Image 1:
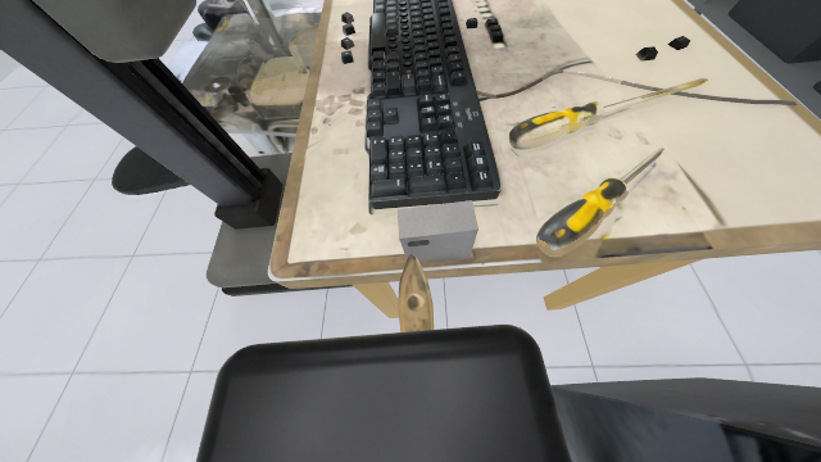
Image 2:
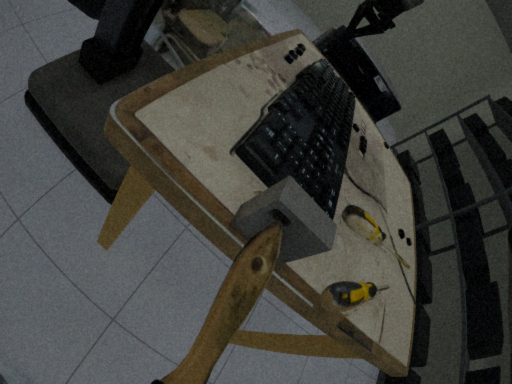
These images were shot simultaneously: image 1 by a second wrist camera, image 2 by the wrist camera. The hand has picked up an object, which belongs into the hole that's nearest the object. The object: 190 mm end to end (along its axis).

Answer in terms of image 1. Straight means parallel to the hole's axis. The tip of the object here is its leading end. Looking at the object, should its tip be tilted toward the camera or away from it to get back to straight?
away
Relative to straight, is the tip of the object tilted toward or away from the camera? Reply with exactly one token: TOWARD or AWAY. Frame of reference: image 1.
TOWARD
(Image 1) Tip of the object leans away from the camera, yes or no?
No
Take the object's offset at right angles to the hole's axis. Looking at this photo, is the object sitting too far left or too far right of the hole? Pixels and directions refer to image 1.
It's sitting too far left.
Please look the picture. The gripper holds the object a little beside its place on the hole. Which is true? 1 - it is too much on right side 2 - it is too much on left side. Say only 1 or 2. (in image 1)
2
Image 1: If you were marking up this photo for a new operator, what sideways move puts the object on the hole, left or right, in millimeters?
Right, 5.6 mm
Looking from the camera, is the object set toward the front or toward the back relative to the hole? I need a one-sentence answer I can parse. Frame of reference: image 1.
It is set toward the front.
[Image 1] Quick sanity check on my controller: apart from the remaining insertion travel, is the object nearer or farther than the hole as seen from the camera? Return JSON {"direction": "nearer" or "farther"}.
{"direction": "nearer"}
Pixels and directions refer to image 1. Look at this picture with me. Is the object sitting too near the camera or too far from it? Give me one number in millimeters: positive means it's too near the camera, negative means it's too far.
+8.6 mm
